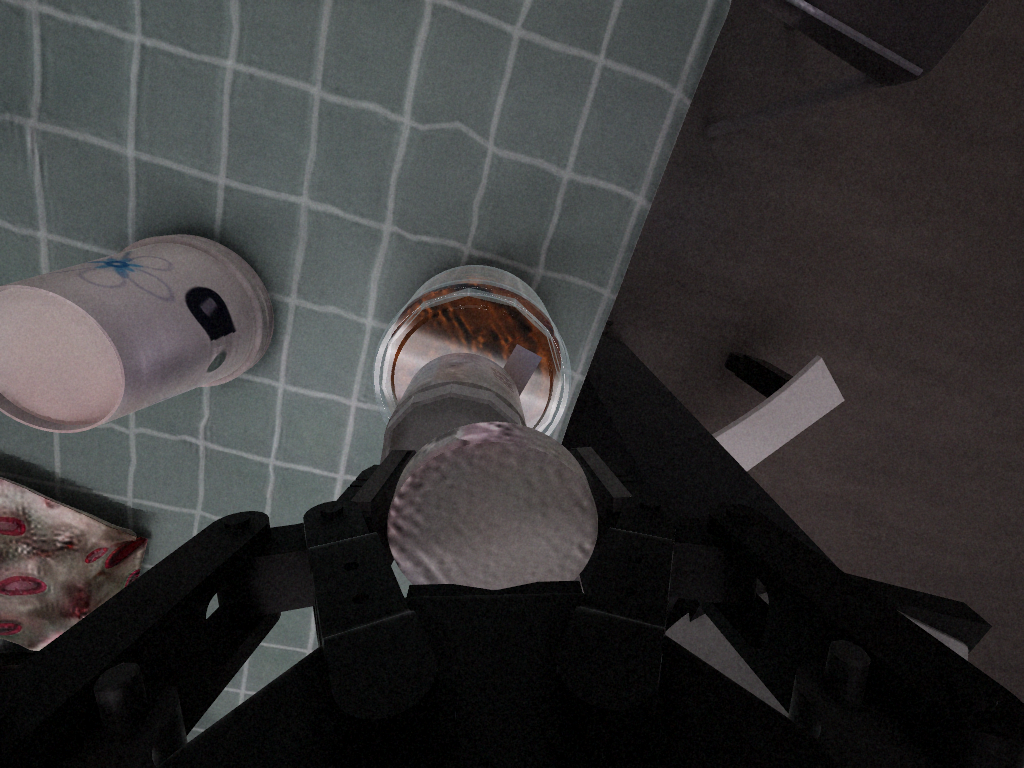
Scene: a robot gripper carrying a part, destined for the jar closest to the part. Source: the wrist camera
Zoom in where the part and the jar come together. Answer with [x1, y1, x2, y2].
[220, 280, 640, 700]
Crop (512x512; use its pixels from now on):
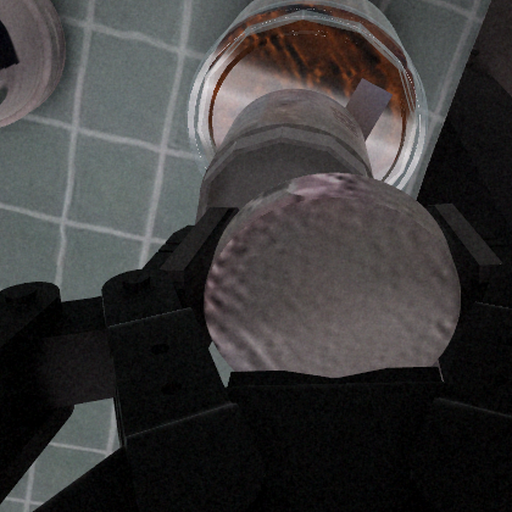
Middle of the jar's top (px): (287,222)
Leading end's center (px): (333,279)
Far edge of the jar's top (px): (283,298)
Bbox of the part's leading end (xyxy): [212, 173, 451, 372]
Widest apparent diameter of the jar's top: 181 px
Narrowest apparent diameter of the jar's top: 158 px
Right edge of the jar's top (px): (377,226)
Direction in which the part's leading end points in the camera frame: [-0.04, -0.37, 0.93]
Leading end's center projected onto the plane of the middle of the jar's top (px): (332,224)

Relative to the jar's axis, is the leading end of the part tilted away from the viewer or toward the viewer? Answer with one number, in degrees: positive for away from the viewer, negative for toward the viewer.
-1

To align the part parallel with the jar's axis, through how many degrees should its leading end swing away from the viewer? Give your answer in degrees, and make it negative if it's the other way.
+1

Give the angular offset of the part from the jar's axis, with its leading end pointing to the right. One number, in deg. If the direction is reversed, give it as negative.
0

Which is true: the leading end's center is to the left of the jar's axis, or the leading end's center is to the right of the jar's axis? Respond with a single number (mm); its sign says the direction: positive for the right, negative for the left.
+12

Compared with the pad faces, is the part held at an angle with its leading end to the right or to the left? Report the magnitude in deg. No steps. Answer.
0°
